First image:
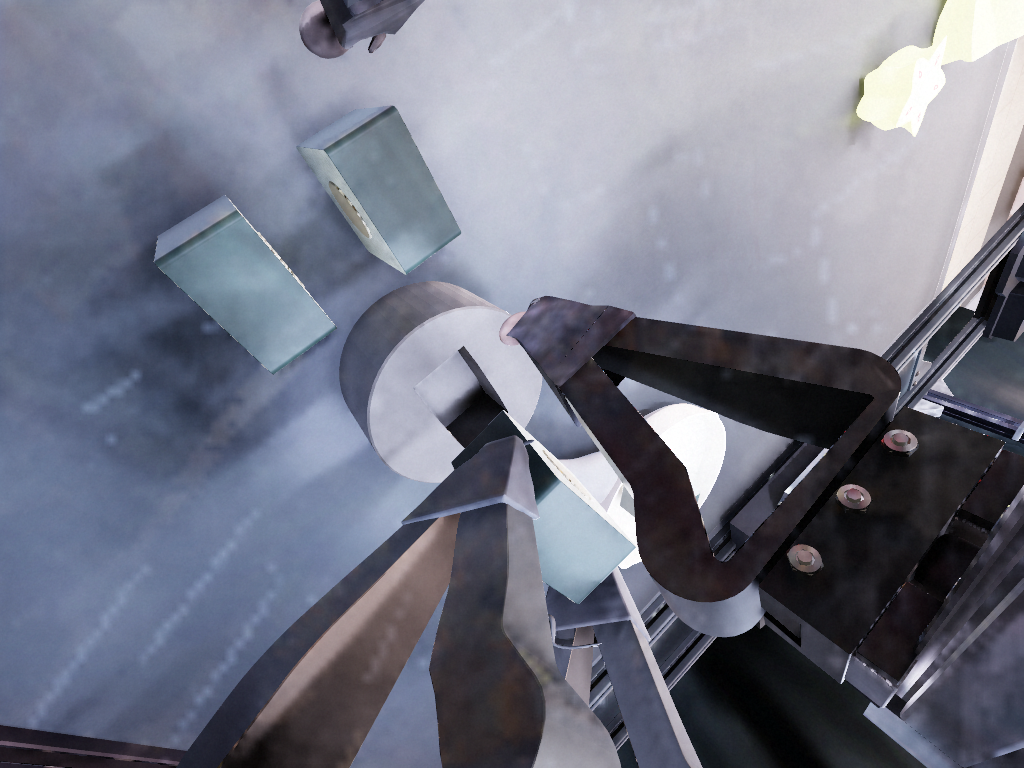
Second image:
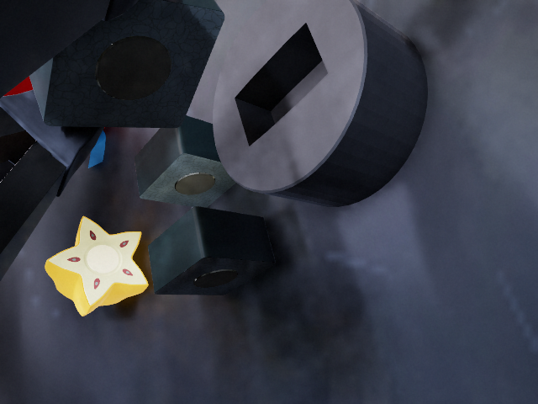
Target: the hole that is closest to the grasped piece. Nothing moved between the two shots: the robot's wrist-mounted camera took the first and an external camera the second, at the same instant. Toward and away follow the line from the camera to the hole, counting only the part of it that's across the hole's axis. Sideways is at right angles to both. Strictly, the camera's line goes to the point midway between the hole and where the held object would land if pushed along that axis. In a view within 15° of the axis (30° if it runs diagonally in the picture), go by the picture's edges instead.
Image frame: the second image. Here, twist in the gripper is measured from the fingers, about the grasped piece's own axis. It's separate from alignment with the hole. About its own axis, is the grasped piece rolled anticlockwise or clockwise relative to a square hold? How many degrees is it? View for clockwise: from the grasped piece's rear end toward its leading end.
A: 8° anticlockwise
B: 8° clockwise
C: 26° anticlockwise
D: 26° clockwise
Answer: A
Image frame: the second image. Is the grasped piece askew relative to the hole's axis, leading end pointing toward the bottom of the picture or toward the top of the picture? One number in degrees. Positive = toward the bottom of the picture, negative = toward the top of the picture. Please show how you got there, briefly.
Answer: Leading end at [187, 51]
20 mm back along its center line: [115, 42]
If it were straight, that would be at [118, 22]
The difference has a component of 20.1 px toward the bottom of the picture
At about 4.17 px/mm, that's 20.1 / 4.17 = 4.8 mm
Its rear end leans asin(4.8 / 20) = 14° that way, so its leading end points toward the top of the picture
Final answer: -14
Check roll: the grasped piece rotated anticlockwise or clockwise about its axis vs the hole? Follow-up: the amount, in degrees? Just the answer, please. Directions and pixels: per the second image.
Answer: Anticlockwise, 10°
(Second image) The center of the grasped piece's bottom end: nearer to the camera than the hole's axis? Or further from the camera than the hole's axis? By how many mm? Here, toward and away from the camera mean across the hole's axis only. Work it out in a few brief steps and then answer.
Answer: The second image: leading end at [187, 51], hole at [276, 86]
The first image: leading end at [515, 466], hole at [465, 401]
Let g be the gap along the axis, d the offset away from the second image's camera, and s the offset downward in the second image
s ≈ 0.8 mm
In the second image it looks 26.0 mm out along the axis: 0.77 g + 0.64 d = 26.0
In the first image it looks 4.2 mm across the axis (down is positive): -0.89 d + 0.45 s = 4.2
Solving: g = 37.4 mm, d = -4.3 mm
Final answer: Nearer, 4.3 mm
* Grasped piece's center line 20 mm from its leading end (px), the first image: [541, 505]
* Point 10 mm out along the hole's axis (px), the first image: [478, 413]
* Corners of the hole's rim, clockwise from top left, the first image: [411, 388], [464, 344], [509, 411], [465, 451]
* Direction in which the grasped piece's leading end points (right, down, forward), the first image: [-0.35, -0.36, 0.86]
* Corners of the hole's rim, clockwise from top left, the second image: [305, 21], [328, 74], [249, 147], [234, 96]
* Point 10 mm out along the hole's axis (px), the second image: [254, 77]
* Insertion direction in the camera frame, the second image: [0.72, 0.14, 0.68]
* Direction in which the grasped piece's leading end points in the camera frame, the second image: [0.79, -0.08, 0.61]
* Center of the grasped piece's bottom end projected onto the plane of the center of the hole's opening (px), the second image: [283, 92]
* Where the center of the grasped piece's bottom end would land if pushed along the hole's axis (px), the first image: [459, 411]
